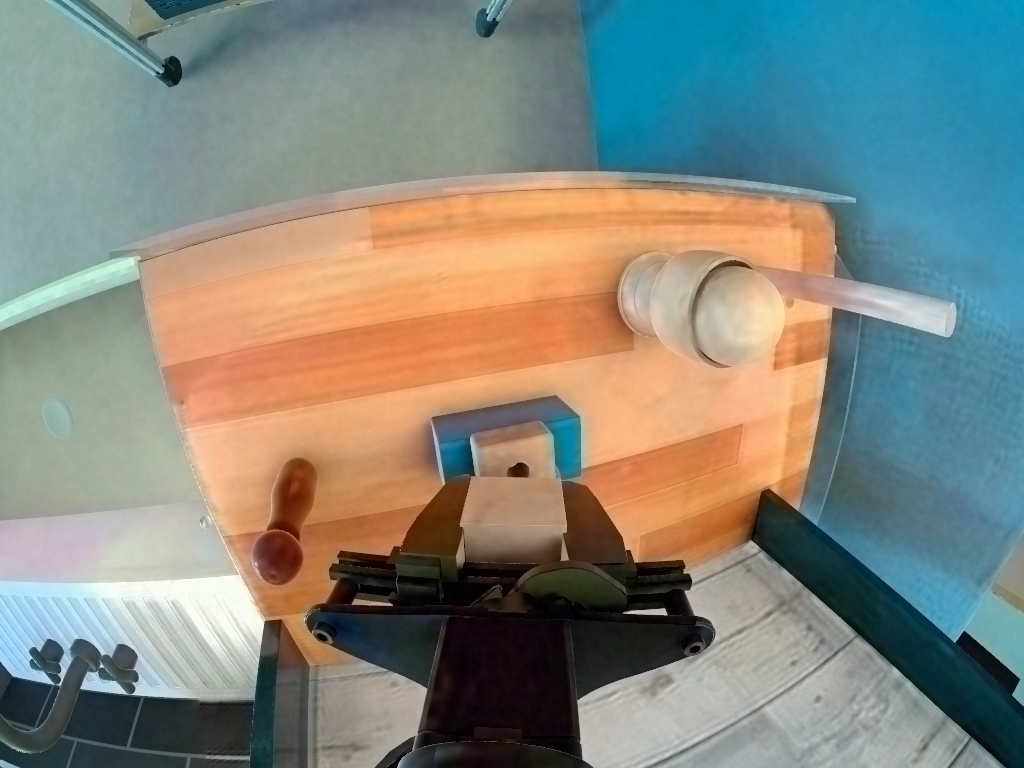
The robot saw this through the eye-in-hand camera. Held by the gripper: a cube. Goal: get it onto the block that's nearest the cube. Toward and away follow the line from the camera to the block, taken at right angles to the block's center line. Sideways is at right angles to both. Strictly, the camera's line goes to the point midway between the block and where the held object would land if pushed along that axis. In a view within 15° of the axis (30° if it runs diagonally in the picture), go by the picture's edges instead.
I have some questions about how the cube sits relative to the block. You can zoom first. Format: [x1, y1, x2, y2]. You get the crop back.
[390, 370, 620, 600]
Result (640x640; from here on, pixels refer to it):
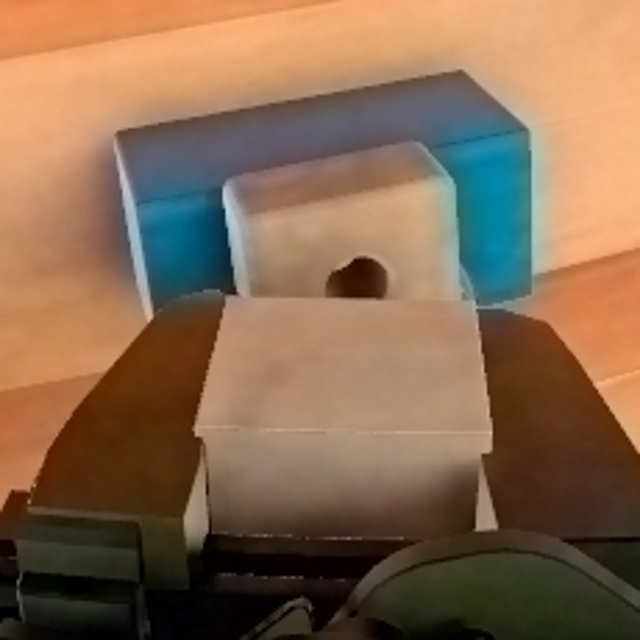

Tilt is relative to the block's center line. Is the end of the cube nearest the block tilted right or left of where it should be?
right

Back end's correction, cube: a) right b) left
a

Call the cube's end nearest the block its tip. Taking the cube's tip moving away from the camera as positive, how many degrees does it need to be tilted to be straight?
-10°

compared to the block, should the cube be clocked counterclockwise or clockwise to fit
counterclockwise

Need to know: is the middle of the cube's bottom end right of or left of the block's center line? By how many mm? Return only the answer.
8 mm left
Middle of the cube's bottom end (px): [349, 399]
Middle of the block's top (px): [359, 291]
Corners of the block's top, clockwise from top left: [239, 219], [457, 173], [466, 353], [265, 401]
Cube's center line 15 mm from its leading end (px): [346, 469]
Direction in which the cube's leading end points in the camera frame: [0.04, -0.27, 0.96]
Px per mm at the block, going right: 7.3
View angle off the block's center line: 34 degrees
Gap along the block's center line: 20 mm
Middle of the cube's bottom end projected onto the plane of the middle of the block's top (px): [308, 320]
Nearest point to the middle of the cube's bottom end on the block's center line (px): [406, 366]
